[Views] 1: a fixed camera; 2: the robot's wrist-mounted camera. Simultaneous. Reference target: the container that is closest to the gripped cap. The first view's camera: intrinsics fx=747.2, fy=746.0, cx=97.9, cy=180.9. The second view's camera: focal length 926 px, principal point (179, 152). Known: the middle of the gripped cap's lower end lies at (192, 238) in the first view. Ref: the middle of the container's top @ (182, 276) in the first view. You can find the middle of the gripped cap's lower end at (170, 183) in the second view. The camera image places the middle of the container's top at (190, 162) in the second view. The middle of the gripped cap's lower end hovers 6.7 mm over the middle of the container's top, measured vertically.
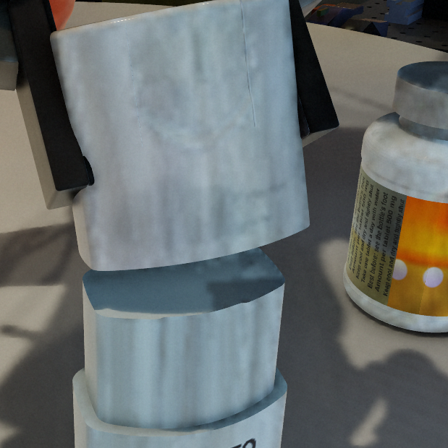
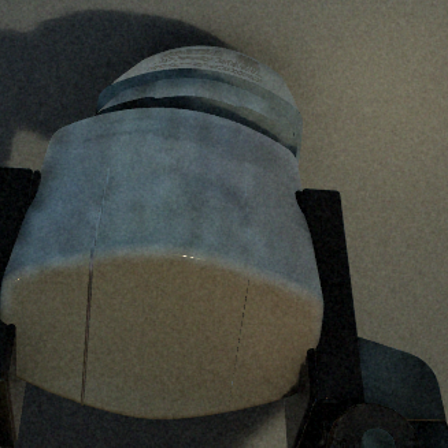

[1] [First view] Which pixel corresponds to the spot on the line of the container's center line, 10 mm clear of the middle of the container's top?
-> (184, 233)
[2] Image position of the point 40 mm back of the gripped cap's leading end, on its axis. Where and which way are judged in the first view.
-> (163, 38)
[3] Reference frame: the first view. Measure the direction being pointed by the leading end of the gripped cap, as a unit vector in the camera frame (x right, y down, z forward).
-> [0.16, 0.97, 0.20]
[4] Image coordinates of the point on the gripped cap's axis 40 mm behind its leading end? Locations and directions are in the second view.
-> (165, 317)
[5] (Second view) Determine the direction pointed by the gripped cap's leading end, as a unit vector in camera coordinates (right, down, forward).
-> [0.01, -0.45, 0.89]
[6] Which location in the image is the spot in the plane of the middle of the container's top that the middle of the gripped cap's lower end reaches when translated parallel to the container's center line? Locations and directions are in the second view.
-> (173, 175)
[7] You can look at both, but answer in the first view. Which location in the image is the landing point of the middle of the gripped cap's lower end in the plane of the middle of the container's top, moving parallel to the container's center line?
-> (191, 266)
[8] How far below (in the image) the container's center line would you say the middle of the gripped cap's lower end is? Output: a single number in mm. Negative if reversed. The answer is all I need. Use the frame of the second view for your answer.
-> 2.6
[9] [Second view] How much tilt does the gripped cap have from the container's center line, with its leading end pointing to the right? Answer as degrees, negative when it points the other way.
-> -3
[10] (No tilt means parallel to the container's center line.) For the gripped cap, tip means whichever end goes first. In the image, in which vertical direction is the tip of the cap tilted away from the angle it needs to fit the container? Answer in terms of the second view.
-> Up
